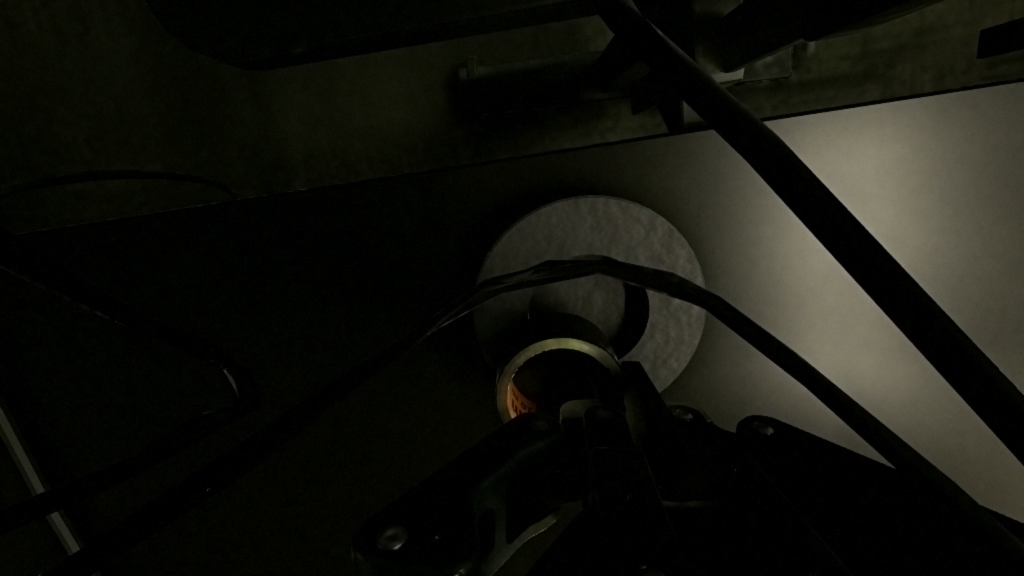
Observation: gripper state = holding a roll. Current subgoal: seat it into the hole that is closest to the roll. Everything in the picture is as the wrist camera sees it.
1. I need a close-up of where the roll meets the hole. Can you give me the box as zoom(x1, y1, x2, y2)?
zoom(340, 186, 730, 576)
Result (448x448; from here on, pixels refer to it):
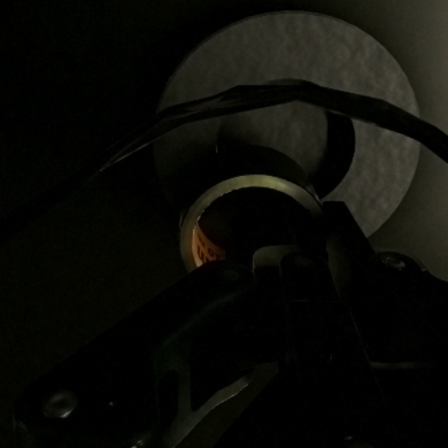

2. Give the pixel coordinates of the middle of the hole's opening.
(285, 146)

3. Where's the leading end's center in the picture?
(247, 206)

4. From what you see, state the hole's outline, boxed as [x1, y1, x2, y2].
[216, 78, 355, 209]

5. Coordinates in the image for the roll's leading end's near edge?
(231, 145)

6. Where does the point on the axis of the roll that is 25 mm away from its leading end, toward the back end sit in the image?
(252, 242)

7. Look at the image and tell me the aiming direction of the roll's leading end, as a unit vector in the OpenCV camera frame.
[0.04, -0.28, 0.96]

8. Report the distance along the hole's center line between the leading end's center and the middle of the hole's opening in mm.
1.5 mm

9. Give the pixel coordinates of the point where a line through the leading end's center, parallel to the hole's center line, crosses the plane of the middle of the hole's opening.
(247, 204)

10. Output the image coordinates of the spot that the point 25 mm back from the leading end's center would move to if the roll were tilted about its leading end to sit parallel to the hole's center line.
(252, 240)

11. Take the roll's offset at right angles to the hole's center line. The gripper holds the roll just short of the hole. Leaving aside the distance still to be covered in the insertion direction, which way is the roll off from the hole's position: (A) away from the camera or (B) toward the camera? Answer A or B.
A

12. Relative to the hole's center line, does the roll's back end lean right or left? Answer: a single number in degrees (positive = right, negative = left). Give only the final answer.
-1

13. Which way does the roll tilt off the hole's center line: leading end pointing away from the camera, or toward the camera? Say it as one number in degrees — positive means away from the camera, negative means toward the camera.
-1
